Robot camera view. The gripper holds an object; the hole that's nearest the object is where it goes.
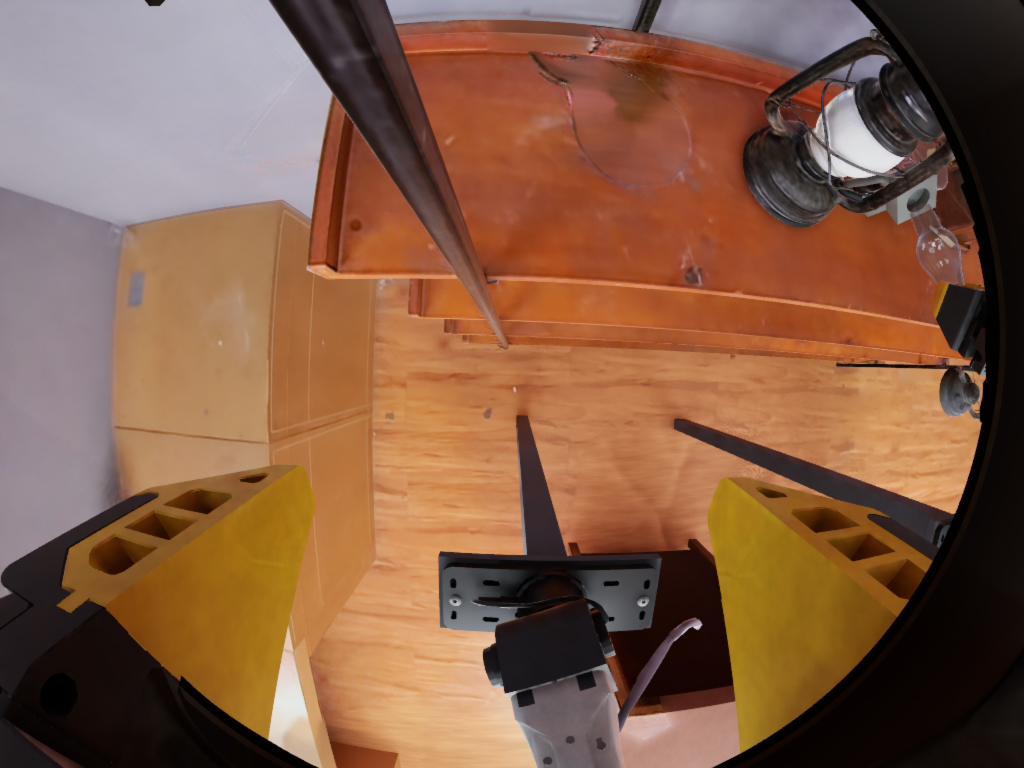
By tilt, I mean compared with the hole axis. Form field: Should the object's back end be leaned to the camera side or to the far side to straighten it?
The back end should be leaned 6° to the camera side.
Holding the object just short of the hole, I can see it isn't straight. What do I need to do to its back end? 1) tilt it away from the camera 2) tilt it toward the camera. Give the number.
2
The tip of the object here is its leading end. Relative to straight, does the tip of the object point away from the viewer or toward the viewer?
toward
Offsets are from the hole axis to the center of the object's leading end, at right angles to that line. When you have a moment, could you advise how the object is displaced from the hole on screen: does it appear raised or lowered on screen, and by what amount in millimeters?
Lowered, 5.4 mm
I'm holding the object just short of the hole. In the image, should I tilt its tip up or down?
Down
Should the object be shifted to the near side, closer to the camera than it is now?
Yes
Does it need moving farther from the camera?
No.
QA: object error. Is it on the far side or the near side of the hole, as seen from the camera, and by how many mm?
Far side, 4.5 mm
